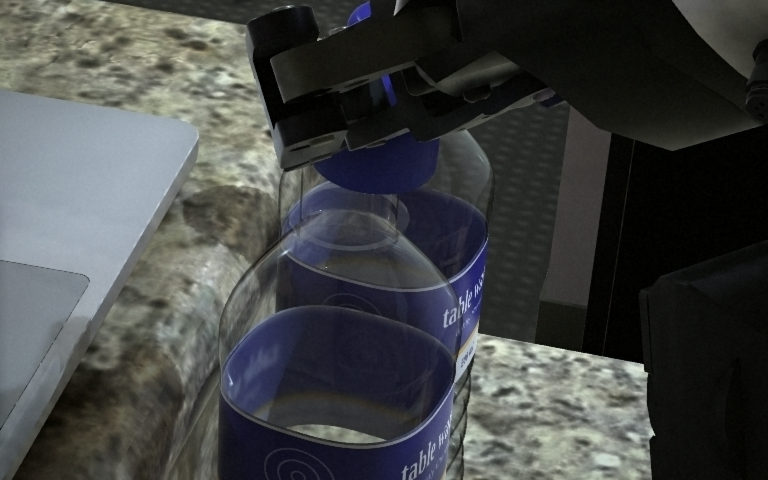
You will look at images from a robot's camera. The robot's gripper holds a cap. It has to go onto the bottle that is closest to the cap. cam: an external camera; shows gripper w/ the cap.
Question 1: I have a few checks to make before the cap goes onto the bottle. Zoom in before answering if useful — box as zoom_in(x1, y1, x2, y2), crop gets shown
zoom_in(250, 40, 490, 280)
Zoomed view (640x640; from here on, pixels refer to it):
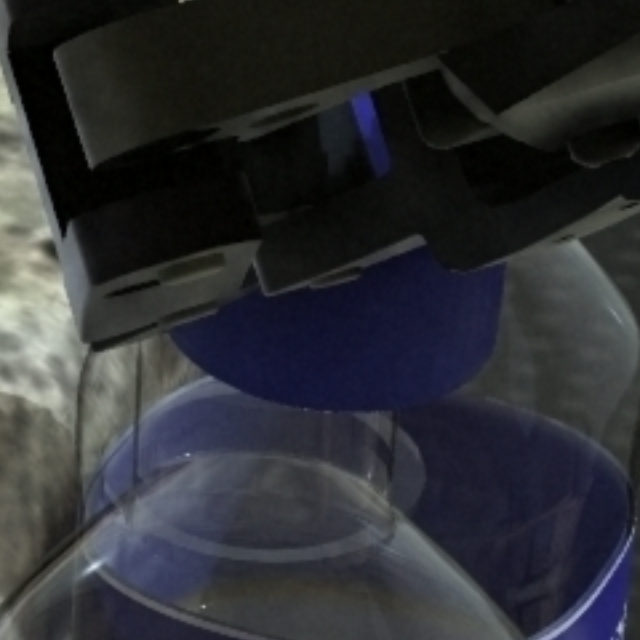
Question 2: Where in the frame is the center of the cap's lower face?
x=328, y=319
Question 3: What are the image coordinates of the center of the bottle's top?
x=270, y=342
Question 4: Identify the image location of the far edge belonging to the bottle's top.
x=275, y=277
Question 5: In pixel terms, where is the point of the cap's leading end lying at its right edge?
x=496, y=335
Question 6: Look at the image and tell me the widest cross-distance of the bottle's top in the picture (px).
265
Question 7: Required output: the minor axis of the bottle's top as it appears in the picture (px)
132
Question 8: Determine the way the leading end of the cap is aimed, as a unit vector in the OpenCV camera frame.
[-0.10, 0.80, 0.58]
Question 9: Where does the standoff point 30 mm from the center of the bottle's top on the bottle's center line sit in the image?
x=288, y=62
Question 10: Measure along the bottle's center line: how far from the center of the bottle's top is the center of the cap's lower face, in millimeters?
11.2 mm
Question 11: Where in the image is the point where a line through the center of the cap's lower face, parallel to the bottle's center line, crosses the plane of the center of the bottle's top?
x=321, y=423
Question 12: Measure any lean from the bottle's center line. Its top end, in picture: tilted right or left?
right
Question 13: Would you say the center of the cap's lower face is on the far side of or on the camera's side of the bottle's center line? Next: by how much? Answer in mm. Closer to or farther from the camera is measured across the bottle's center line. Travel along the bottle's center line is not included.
14.6 mm to the camera's side
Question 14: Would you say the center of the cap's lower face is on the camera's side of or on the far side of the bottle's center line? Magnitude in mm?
14.6 mm to the camera's side
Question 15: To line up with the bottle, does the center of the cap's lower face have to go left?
yes
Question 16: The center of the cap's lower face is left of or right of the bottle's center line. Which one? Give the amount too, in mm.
5.3 mm right
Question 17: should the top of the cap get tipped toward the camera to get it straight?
no
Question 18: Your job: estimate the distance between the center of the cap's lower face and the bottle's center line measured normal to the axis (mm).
15.5
